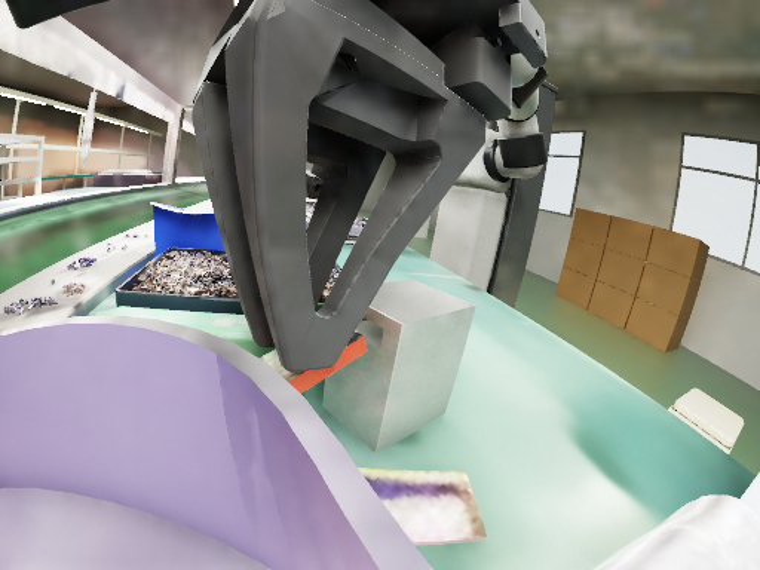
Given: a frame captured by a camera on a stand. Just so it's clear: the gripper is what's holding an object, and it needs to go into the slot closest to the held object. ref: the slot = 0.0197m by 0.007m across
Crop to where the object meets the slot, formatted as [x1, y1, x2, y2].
[280, 270, 430, 420]
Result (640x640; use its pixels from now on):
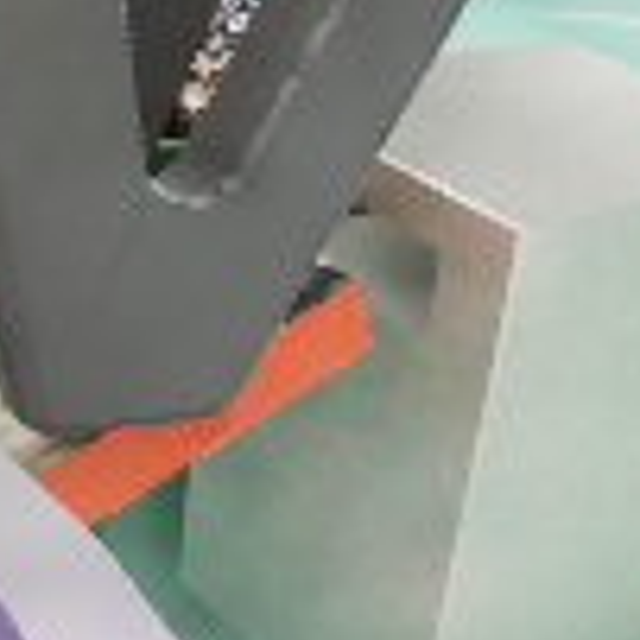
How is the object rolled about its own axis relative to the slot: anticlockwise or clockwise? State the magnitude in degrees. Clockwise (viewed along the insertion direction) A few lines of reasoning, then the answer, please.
Across its leading end, its midline runs from (275, 240) to (295, 310)
Matched to the slot, that would run from (279, 242) to (290, 308)
So it's rolled about 10° anticlockwise
So: 10° anticlockwise
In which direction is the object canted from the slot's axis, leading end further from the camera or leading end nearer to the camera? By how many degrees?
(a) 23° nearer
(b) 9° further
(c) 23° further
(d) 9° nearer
d
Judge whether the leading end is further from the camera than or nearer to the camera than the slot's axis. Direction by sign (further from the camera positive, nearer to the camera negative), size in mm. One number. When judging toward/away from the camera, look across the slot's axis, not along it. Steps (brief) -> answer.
Leading end at (285, 275), slot at (340, 240)
Gap along the axis ≈ 3.4 mm
Pushed straight in, it lands at (321, 267)
Its miss has a component of 24.4 px further from the camera
Scale that way ≈ 8.54 px/mm
Offset = 24.4 / 8.54 = 2.9 mm
So: 2.9
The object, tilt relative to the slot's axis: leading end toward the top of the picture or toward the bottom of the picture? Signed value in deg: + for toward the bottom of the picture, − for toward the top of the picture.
-16
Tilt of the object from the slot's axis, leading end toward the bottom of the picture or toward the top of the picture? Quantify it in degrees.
16° up
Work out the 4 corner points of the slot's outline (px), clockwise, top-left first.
(264, 148), (441, 249), (425, 341), (253, 232)
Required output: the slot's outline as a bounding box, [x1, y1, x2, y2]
[253, 148, 441, 341]
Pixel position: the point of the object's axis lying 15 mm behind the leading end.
(116, 375)
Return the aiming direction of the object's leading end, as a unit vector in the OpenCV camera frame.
[0.72, -0.38, 0.58]
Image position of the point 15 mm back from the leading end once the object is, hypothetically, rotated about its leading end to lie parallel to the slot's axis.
(109, 315)
